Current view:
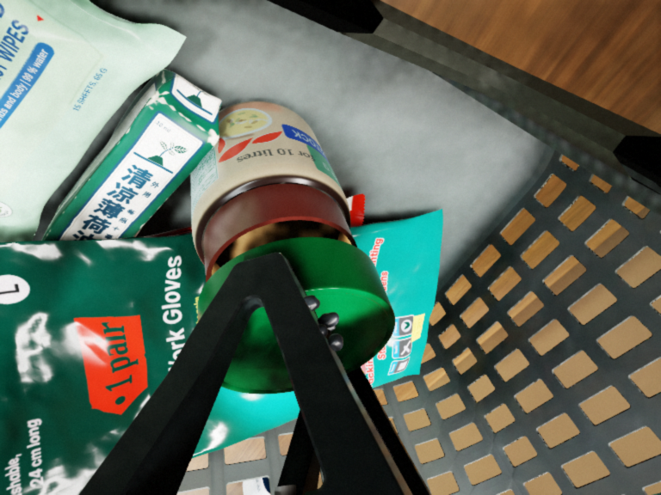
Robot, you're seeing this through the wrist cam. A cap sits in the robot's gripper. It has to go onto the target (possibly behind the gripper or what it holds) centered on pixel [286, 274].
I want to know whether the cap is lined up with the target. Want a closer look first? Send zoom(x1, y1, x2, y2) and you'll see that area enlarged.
zoom(160, 130, 440, 410)
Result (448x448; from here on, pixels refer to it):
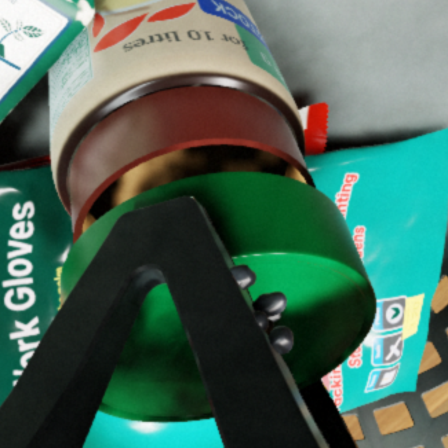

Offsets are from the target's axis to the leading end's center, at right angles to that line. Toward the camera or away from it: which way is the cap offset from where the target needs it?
Away

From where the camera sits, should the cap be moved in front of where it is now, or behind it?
in front

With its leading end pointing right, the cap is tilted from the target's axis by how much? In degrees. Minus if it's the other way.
+1.3

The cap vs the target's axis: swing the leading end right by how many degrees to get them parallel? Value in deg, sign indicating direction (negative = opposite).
-1.3

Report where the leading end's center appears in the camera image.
(212, 274)

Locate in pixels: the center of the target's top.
(201, 230)

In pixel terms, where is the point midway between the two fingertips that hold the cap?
(232, 292)

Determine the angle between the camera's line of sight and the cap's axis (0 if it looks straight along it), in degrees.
55.1

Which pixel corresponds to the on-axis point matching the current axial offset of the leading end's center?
(210, 265)

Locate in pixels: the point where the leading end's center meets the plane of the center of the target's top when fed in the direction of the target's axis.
(203, 239)
